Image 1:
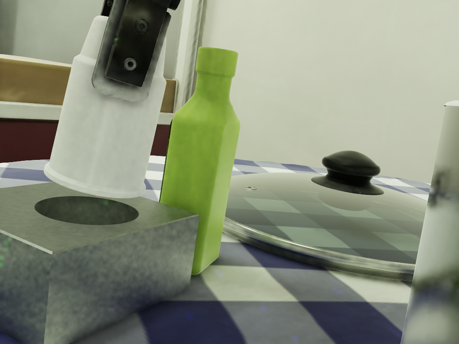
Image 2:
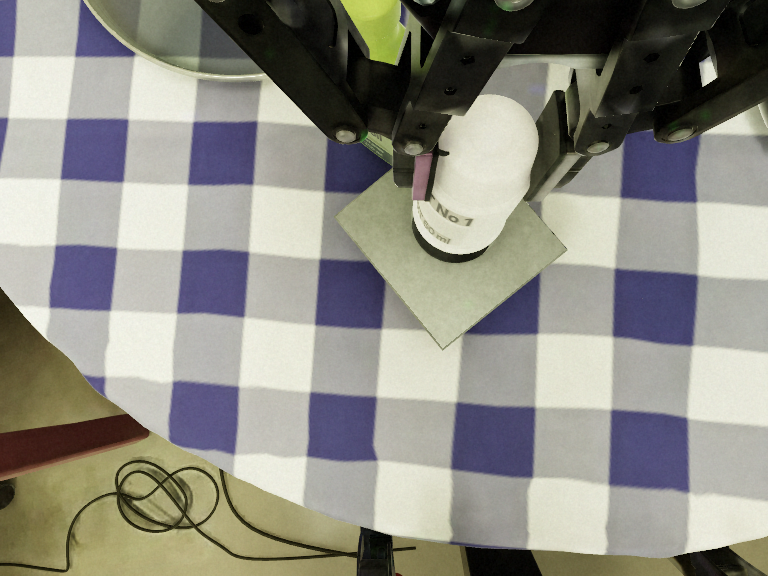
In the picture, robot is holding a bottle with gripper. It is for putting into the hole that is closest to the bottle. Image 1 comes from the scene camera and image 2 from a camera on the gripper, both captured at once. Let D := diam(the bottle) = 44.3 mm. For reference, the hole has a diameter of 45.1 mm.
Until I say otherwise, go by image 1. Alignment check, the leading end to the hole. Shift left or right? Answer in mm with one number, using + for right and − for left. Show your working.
Leading end at (95, 180), hole at (88, 209)
Gap along the axis ≈ 13.4 mm
Pushed straight in, it lands at (92, 210)
Its miss has a component of 4.6 px right
Scale that way ≈ 2.31 px/mm
Offset = 4.6 / 2.31 = 2.0 mm
Answer: -2.0
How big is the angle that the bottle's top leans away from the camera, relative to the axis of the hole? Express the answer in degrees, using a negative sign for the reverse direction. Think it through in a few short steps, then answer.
If it were straight, the bottle would be seen about 77° from end-on
It's seen about 75° from end-on
Its top leans 77 - 75 = 2° toward the camera, so its leading end points away from the camera
Answer: -2
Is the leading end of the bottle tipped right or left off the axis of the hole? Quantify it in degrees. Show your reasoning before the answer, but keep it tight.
Leading end at (95, 180)
30 mm back along its center line: (110, 115)
If it were straight, that would be at (102, 113)
The difference has a component of 8.3 px right
At about 2.38 px/mm, that's 8.3 / 2.38 = 3.5 mm
Its top leans asin(3.5 / 30) = 7° that way, so its leading end points left
Answer: 7° left
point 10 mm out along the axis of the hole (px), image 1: (90, 187)
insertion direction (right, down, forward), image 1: [-0.14, 0.97, 0.18]
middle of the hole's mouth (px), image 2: (455, 218)
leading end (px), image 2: (459, 208)
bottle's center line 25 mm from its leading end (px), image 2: (468, 189)
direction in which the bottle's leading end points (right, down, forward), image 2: [0.03, 0.15, 0.99]
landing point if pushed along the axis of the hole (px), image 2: (456, 214)
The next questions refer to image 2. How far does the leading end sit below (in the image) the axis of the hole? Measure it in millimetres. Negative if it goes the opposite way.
-1.9
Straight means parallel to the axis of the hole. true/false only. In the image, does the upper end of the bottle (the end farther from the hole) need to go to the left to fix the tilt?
true
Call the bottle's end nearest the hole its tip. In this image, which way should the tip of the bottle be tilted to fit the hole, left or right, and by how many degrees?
Right, 3 degrees
